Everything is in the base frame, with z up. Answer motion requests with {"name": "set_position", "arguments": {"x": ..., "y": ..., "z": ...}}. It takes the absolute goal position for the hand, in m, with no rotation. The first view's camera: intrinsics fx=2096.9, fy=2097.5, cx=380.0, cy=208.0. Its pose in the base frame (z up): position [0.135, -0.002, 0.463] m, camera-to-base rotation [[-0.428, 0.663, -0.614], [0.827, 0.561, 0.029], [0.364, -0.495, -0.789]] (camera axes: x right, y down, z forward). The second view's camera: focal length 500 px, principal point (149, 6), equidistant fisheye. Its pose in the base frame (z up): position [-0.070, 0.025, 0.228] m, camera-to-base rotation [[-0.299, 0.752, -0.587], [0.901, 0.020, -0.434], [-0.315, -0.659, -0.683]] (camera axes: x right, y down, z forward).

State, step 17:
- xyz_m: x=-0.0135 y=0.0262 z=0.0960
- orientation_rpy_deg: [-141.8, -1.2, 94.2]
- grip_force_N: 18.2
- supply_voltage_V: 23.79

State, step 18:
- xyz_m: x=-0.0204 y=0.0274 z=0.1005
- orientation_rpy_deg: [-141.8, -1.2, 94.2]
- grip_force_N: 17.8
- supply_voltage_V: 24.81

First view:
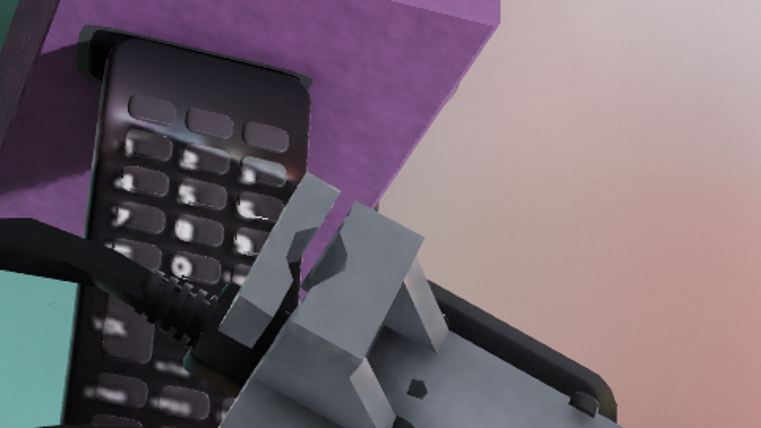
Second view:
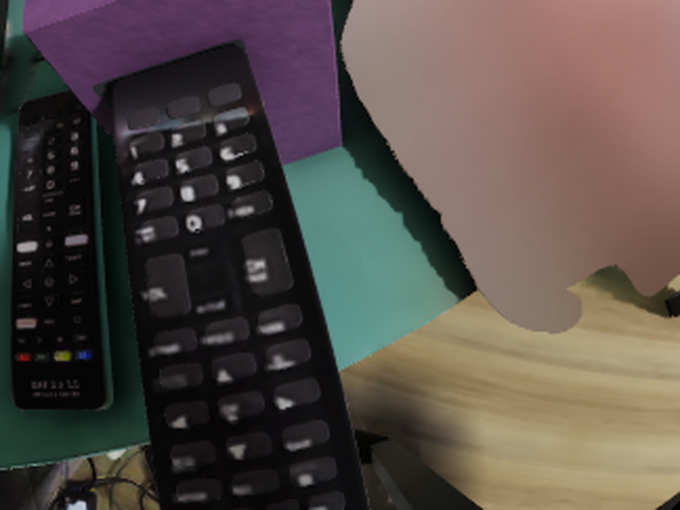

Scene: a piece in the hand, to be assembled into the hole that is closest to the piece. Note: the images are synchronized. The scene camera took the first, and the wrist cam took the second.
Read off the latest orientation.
[-141.8, -1.2, 94.2]

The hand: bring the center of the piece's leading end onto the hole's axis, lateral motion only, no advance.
{"name": "set_position", "arguments": {"x": -0.0191, "y": 0.0246, "z": 0.0986}}

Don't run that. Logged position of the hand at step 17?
x=-0.0135 y=0.0262 z=0.0960
